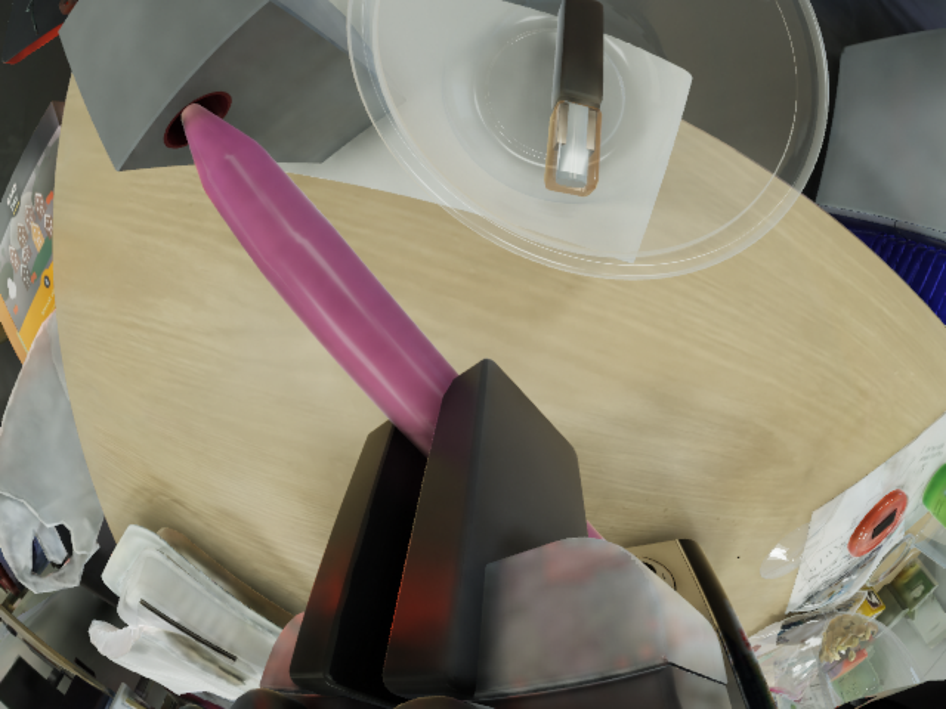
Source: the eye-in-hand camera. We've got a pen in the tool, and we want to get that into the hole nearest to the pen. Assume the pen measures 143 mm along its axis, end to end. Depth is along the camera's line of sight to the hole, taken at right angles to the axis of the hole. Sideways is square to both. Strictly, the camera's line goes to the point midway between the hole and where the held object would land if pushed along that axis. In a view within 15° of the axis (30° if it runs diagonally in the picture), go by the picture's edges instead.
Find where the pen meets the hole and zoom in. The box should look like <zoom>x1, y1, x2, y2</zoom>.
<zoom>0, 0, 450, 450</zoom>
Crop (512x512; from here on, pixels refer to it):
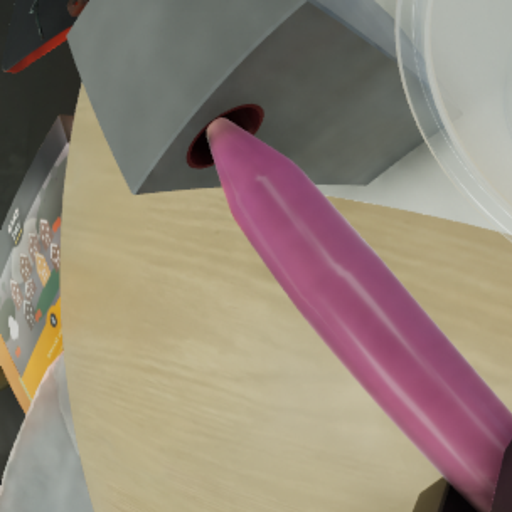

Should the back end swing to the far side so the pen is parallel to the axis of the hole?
yes

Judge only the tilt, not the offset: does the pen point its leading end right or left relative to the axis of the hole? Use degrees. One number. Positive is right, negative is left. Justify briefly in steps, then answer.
Leading end at (214, 124)
50 mm back along its center line: (462, 429)
If it were straight, that would be at (431, 442)
The difference has a component of 31.2 px right
At about 8.36 px/mm, that's 31.2 / 8.36 = 3.7 mm
Its back end leans asin(3.7 / 50) = 4° that way, so its leading end points left
Final answer: -4

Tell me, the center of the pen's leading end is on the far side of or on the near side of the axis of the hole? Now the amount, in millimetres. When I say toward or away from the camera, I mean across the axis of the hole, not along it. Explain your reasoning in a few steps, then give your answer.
Leading end at (214, 124), hole at (225, 137)
Gap along the axis ≈ 2.7 mm
Pushed straight in, it lands at (206, 110)
Its miss has a component of 32.3 px to the near side
Scale that way ≈ 3.43 px/mm
Offset = 32.3 / 3.43 = 9.4 mm
Final answer: 9.4 mm to the near side
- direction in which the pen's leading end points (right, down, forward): [-0.62, -0.75, -0.24]
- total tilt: 8°
